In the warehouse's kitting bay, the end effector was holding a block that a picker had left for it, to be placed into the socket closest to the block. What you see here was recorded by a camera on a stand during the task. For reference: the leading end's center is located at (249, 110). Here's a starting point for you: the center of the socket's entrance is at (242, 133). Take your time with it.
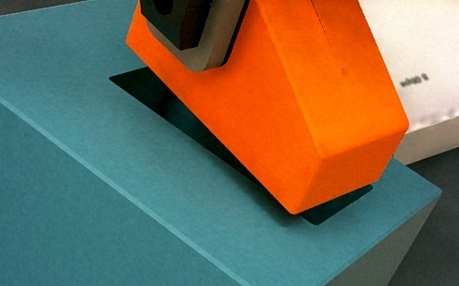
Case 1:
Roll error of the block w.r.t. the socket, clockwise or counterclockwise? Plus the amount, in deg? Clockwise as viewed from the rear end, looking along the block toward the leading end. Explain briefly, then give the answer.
Across its leading end, its midline runs from (171, 31) to (337, 198)
Matched to the socket, that would run from (153, 37) to (353, 189)
So it's rolled about 11° clockwise
=> clockwise, 11°
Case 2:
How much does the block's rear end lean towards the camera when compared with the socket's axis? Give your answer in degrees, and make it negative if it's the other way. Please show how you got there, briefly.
If it were straight, the block would be seen about 65° from end-on
It's seen about 55° from end-on
Its rear end leans 65 - 55 = 10° towards the camera, so its leading end points away from the camera
=> 10
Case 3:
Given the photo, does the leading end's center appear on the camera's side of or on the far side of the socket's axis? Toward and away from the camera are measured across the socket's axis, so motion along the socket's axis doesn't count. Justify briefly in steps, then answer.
Leading end at (249, 110), socket at (242, 133)
Gap along the axis ≈ 10.1 mm
Pushed straight in, it lands at (234, 144)
Its miss has a component of 12.7 px towards the camera
Scale that way ≈ 1.83 px/mm
Offset = 12.7 / 1.83 = 6.9 mm
=> camera's side
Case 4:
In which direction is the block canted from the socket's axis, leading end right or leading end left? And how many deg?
0°
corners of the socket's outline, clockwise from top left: (106, 77), (182, 56), (374, 187), (316, 227)
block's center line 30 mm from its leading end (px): (294, 9)
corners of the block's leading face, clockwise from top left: (123, 41), (215, 22), (379, 181), (291, 217)
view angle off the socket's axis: 63°
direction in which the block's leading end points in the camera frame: [-0.33, 0.70, 0.63]
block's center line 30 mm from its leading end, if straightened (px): (298, 1)
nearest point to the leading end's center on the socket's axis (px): (257, 100)
